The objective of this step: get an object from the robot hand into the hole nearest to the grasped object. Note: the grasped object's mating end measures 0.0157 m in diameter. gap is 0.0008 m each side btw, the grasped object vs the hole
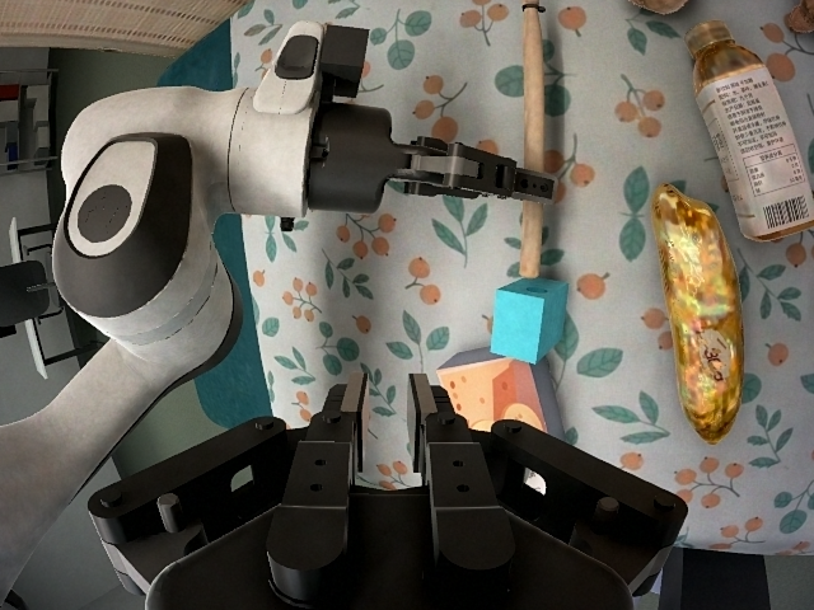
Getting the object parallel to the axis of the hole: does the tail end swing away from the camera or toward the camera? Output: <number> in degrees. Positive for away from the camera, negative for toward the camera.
0

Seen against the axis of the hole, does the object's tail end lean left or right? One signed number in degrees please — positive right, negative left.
-1

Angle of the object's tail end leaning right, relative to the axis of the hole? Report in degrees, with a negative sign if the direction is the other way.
-1
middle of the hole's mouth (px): (536, 290)
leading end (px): (528, 278)
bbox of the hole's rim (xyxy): [526, 287, 547, 293]
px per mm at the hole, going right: 1.2
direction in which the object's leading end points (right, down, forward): [0.00, 0.96, 0.29]
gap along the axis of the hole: 0.90 cm
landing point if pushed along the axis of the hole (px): (527, 289)
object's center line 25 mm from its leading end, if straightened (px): (531, 246)
